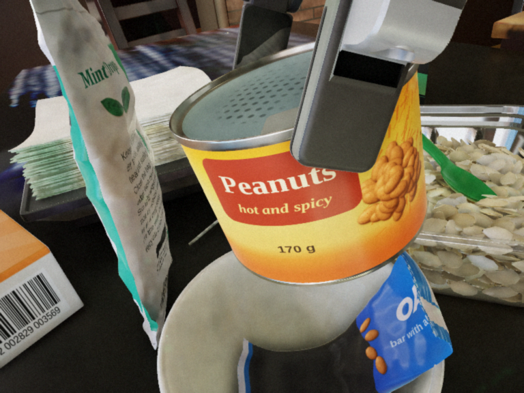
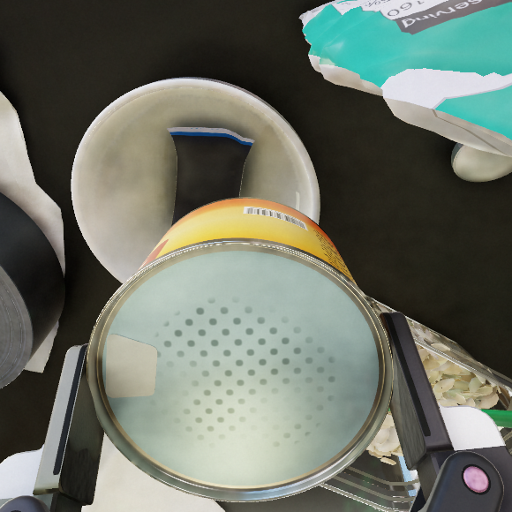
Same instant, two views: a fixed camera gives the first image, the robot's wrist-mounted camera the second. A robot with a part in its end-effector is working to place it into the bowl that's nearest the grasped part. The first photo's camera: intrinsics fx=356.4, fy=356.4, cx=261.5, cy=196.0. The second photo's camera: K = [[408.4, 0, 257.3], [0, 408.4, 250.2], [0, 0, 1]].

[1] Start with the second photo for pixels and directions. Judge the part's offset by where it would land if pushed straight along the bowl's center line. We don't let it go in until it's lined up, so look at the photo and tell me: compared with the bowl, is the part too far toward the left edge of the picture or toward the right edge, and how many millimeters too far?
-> Toward the right edge, 30.1 mm
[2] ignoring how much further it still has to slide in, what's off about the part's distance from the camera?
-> it's too far
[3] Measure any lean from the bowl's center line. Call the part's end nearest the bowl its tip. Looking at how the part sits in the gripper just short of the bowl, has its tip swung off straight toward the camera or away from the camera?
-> Its tip has swung 10° away from the camera.
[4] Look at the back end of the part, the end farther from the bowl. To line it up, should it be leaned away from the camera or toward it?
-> Away
